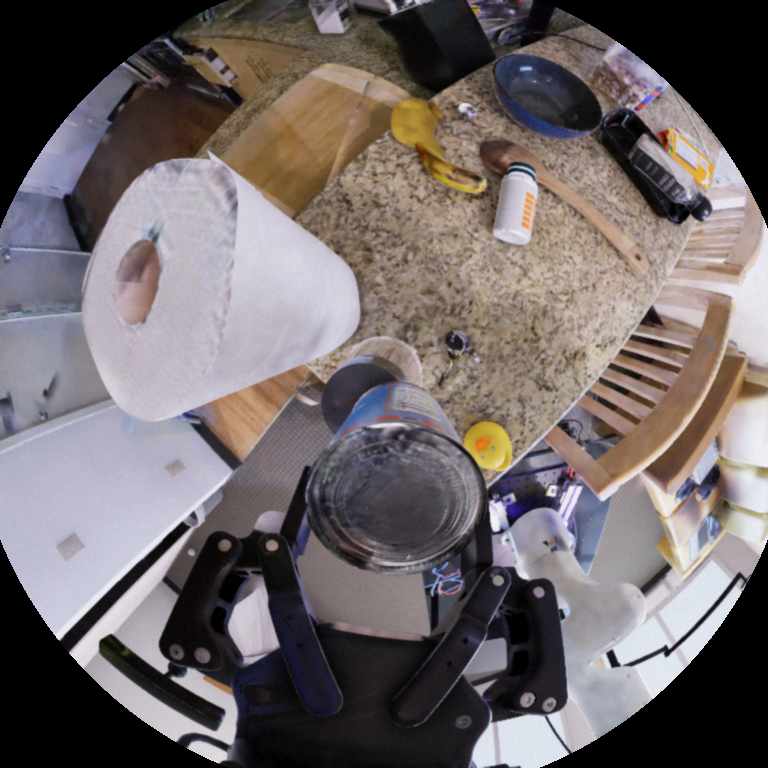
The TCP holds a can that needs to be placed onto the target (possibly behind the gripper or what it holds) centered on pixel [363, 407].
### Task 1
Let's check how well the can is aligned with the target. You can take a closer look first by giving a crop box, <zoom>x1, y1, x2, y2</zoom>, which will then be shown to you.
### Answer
<zoom>230, 280, 530, 580</zoom>
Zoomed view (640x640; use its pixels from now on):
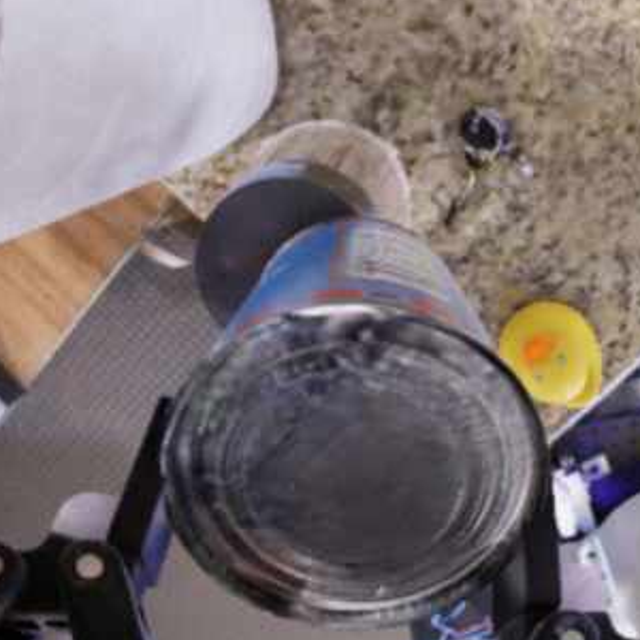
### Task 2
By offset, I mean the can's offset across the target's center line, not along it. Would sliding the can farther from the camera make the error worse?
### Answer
Yes
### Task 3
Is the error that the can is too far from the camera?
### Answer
Yes
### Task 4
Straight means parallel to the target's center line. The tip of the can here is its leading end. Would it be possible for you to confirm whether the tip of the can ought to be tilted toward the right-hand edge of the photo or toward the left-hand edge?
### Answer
It ought to be tilted toward the right-hand edge.
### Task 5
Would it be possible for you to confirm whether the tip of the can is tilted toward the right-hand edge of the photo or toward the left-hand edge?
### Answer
It is tilted toward the left-hand edge.
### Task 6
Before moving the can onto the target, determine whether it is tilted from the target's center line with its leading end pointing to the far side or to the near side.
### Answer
Far side
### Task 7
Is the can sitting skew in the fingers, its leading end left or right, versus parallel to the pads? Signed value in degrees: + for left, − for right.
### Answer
1
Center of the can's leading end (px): (357, 320)
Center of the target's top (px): (283, 272)
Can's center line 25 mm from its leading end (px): (357, 343)
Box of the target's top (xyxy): [193, 178, 377, 359]
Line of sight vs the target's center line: 20°
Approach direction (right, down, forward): [0.11, -0.21, 0.97]
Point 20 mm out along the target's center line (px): (273, 289)
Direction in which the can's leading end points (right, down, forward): [0.05, -0.14, 0.99]
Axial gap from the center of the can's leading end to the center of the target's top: 13.6 mm
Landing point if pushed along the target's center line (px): (360, 307)
